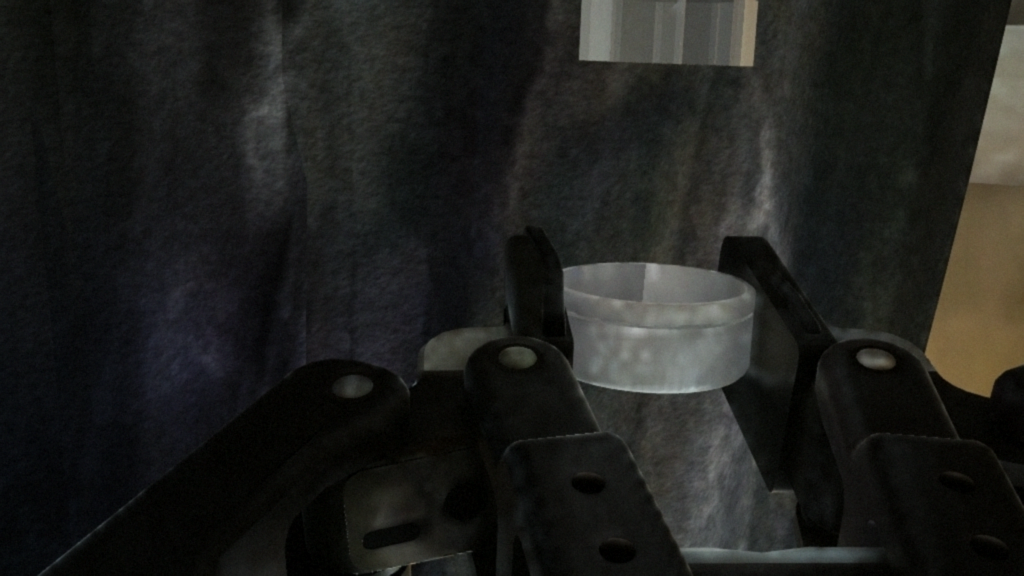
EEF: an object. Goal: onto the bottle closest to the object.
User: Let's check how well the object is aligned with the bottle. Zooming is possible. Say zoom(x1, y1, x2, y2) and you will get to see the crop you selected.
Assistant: zoom(380, 0, 890, 510)
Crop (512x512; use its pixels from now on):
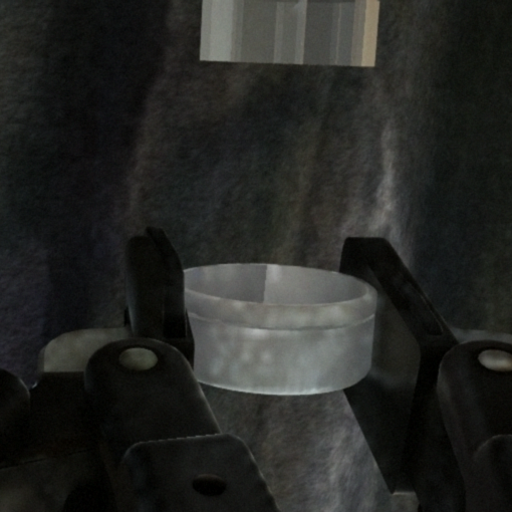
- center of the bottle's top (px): x=287, y=63
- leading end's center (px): x=272, y=282
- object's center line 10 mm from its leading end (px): x=268, y=352
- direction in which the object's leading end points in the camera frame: [0.03, -0.98, -0.21]
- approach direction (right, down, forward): [0.03, -0.98, -0.20]
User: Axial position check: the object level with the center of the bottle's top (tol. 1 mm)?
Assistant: no
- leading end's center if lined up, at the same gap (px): x=274, y=281
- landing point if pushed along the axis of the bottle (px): x=285, y=63
